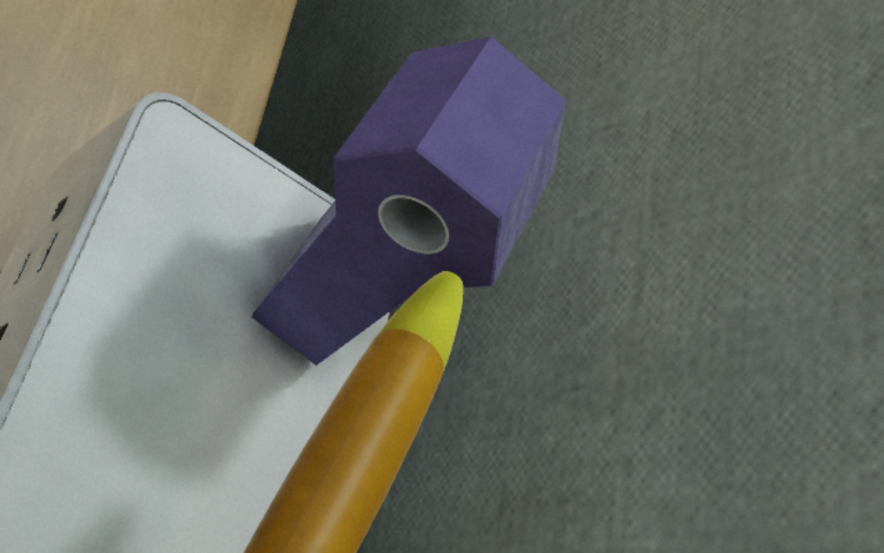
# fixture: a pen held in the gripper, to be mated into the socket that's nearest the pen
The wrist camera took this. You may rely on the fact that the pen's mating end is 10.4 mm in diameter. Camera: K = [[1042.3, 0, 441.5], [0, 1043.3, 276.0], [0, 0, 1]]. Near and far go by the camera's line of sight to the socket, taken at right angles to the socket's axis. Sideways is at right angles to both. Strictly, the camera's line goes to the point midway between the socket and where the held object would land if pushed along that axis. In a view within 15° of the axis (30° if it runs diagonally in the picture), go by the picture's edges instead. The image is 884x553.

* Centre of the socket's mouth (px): [413, 225]
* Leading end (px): [450, 280]
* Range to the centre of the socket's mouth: 16.8 cm
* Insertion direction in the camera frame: [0.40, -0.69, 0.60]

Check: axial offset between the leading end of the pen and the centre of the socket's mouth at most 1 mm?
No
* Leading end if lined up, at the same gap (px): [385, 268]
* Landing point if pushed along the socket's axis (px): [476, 235]

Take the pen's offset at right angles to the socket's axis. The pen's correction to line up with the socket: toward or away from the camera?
Away

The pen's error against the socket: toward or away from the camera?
Toward

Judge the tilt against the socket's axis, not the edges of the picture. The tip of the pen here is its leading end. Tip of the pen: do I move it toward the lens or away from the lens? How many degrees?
Toward the lens, 4°

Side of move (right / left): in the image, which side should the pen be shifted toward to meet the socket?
Left

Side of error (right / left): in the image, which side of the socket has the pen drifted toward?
Right
